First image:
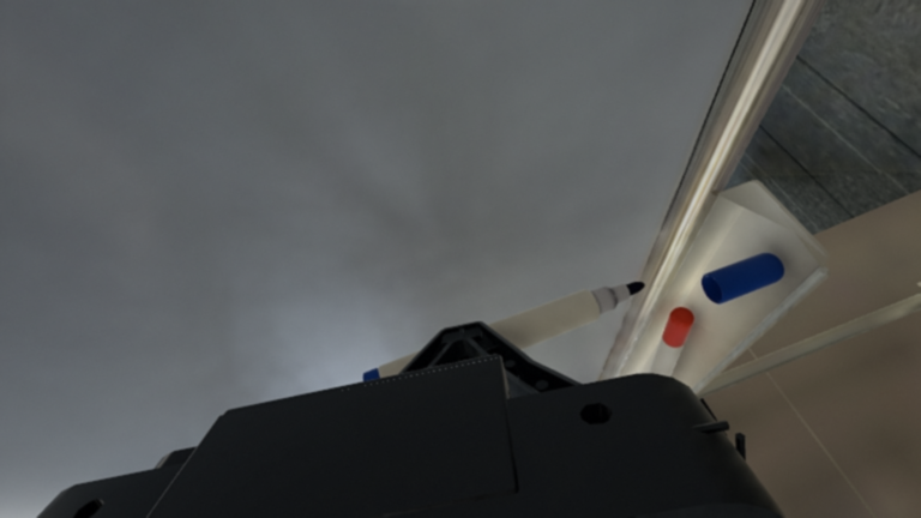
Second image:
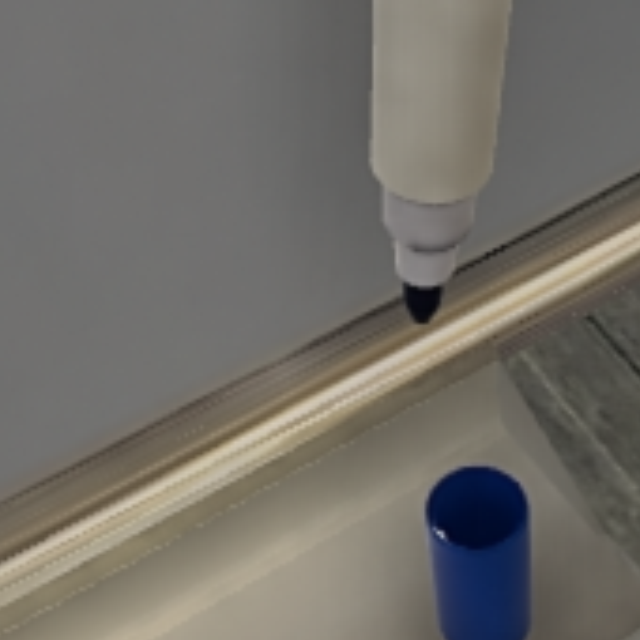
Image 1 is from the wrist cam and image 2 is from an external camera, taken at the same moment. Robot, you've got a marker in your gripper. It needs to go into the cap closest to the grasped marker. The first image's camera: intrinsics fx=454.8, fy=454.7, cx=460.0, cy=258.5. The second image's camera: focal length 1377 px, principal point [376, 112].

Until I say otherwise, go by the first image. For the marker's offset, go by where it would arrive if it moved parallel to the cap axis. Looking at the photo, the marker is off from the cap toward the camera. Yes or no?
No

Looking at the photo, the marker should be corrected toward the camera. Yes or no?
Yes

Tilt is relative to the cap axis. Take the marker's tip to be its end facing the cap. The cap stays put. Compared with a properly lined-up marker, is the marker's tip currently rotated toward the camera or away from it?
The tip is rotated 6° away from the camera.

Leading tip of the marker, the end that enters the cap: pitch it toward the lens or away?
Toward the lens

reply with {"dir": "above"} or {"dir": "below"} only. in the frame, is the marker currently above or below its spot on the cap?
{"dir": "above"}
